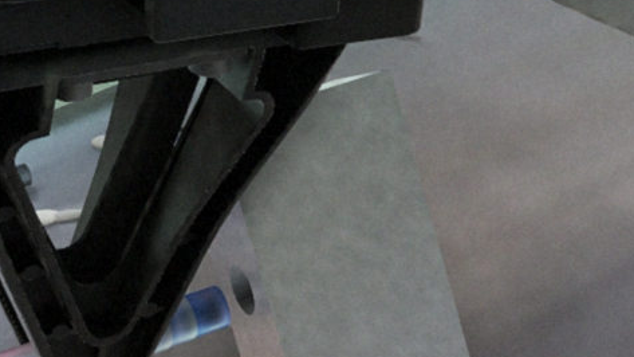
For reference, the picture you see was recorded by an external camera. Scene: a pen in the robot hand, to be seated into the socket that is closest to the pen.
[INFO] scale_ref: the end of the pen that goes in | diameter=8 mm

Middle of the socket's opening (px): [242, 289]
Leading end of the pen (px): [223, 305]
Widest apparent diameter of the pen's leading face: 43 px
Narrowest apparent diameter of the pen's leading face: 15 px
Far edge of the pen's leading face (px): [216, 307]
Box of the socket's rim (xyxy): [229, 264, 254, 315]
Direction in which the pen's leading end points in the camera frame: [0.89, -0.27, 0.37]
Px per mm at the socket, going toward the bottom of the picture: 5.8

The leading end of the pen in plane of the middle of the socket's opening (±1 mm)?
No
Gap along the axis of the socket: 3.1 mm
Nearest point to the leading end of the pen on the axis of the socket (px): [226, 295]
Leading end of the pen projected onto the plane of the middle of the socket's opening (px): [238, 299]
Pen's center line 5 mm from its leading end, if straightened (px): [197, 314]

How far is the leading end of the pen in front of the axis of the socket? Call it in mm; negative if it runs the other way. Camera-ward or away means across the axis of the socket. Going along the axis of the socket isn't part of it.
-3.3

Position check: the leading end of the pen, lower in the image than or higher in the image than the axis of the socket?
Lower
